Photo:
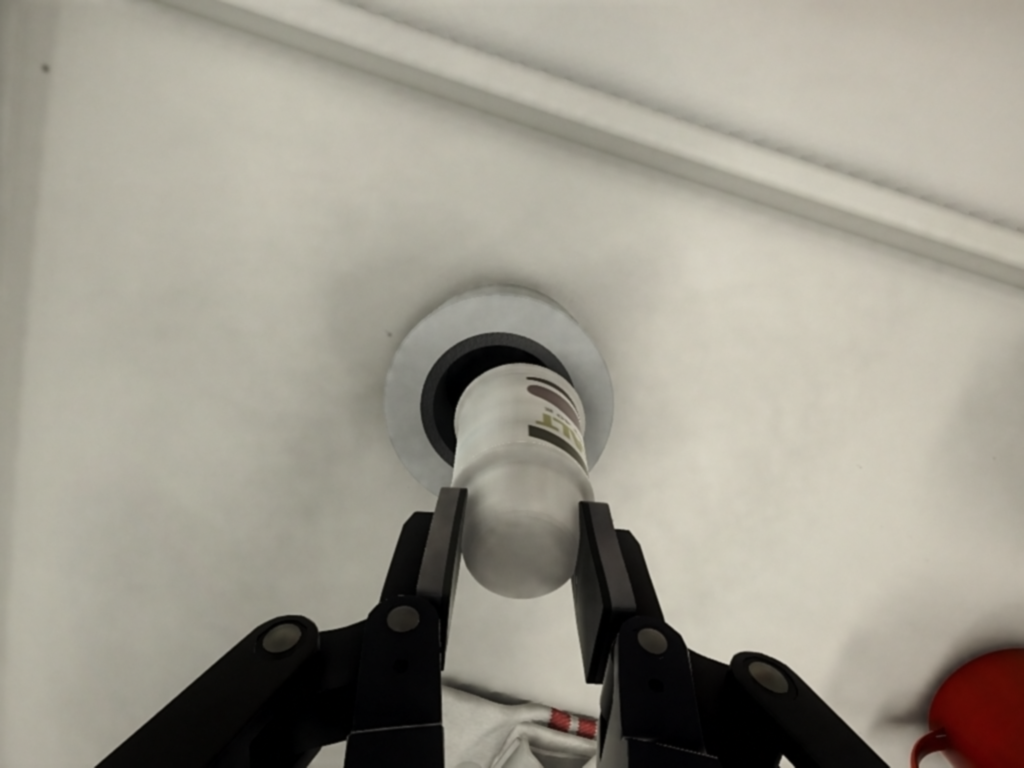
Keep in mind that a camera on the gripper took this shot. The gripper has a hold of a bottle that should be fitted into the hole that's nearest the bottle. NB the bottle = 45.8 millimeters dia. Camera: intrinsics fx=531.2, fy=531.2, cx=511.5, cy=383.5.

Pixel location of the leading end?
[519, 422]
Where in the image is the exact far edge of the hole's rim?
[497, 470]
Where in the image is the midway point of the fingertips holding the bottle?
[521, 520]
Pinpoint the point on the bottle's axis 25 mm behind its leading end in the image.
[520, 460]
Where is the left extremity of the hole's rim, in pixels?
[432, 408]
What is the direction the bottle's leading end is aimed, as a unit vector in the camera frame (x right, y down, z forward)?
[0.00, -0.41, 0.91]
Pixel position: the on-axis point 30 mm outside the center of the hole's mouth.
[495, 438]
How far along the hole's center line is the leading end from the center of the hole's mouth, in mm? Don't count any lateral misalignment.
5.0 mm
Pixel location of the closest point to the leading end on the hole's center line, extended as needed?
[498, 414]
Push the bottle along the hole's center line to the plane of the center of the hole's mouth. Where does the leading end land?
[519, 418]
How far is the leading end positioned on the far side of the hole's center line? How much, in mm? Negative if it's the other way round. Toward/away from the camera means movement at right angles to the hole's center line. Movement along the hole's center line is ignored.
3.0
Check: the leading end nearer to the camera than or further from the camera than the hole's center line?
further
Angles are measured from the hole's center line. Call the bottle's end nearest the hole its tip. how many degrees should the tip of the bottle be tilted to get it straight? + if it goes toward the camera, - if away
-9.7°
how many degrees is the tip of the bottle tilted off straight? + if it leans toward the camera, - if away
+9.7°
